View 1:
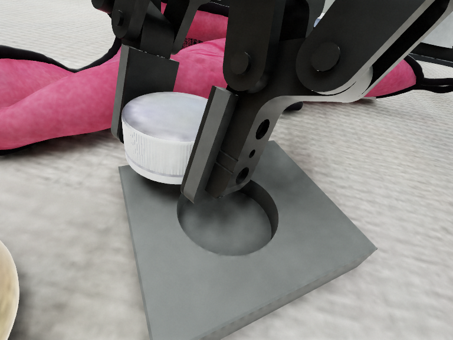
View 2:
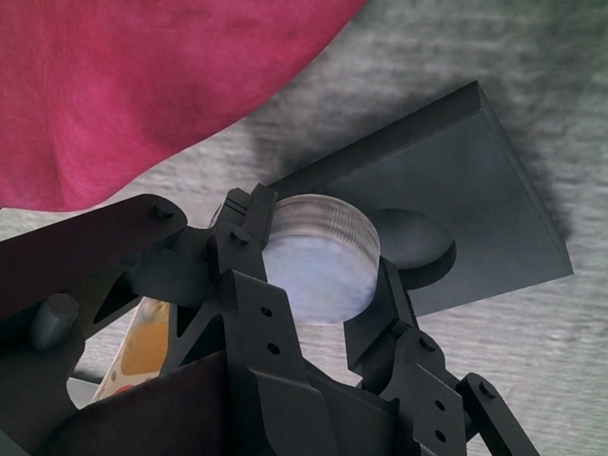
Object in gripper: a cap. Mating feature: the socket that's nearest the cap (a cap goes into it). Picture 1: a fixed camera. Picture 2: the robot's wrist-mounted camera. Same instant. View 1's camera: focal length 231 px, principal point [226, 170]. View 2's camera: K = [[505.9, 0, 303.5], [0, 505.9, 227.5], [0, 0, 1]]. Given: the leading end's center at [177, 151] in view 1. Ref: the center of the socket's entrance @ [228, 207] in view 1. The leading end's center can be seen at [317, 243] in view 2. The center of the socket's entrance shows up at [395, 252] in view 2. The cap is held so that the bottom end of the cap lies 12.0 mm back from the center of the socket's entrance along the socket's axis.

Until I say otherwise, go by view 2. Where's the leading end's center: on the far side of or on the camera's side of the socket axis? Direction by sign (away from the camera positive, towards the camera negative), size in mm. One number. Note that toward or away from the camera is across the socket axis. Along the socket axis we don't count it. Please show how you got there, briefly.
View 2: leading end at [317, 243], socket at [395, 252]
View 1: leading end at [177, 151], socket at [228, 207]
Let g be the gap along the axis, d the offset away from view 2's camera, and s the offset to the right in view 2
s ≈ -26.2 mm
In view 2 it looks -1.2 mm out along the axis: 0.72 g + 0.69 d + 0.07 s = -1.2
In view 1 it looks 17.6 mm out along the axis: 0.63 g - 0.77 d - 0.04 s = 17.6
Solving: g = 12.0 mm, d = -11.6 mm
So: -11.6
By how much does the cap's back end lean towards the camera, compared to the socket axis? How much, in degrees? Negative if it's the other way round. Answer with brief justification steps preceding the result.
If it were straight, the cap would be seen about 46° from end-on
It's seen about 43° from end-on
Its back end leans 46 - 43 = 3° towards the camera, so its leading end points away from the camera
So: +3
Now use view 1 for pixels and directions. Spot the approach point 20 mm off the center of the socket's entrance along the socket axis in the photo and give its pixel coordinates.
[236, 171]
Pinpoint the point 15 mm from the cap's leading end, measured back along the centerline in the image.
[179, 118]
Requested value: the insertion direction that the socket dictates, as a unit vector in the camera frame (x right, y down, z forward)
[-0.14, 0.73, 0.66]
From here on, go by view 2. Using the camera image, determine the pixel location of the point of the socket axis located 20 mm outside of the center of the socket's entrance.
[392, 297]
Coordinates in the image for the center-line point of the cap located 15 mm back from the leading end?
[310, 277]
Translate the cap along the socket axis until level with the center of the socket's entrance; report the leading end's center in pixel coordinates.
[322, 218]
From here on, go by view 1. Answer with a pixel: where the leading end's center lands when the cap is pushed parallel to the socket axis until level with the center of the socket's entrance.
[178, 172]
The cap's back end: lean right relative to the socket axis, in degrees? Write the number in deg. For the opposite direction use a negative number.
+2
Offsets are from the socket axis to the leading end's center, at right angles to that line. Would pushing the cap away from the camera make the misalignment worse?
Yes
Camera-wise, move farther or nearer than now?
Nearer
